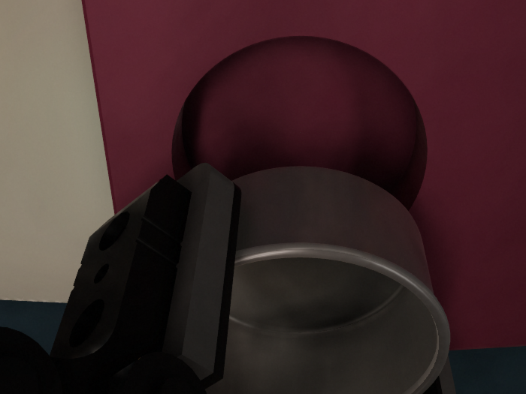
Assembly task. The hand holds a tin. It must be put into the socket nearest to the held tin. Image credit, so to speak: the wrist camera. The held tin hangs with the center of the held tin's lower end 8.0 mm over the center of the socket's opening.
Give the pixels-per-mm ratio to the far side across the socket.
4.7
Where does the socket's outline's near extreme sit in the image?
(298, 35)
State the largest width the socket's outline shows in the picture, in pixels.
255 px
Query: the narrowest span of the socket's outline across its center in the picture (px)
230 px
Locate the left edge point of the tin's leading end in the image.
(177, 257)
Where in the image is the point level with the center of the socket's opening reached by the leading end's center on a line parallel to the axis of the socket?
(300, 233)
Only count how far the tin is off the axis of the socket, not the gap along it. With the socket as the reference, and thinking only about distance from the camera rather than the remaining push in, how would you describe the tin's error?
Further from the camera than the target
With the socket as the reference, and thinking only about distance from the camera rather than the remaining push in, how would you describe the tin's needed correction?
Closer to the camera
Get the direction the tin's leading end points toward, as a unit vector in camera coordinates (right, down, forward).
[-0.03, -0.58, 0.81]
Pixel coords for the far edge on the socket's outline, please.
(303, 267)
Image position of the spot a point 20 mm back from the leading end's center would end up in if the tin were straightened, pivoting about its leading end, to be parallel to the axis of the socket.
(301, 323)
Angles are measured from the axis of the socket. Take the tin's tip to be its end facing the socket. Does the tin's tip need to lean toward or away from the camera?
It needs to lean away from the camera.
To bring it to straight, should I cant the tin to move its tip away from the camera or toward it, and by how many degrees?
Tip away from the camera, 15°
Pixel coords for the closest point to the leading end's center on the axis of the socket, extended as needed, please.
(301, 177)
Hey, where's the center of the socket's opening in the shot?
(301, 159)
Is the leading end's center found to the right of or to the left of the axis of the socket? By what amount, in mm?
0 mm
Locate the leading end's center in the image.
(300, 255)
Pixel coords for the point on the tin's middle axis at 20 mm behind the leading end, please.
(299, 345)
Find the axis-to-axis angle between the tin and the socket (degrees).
15 degrees
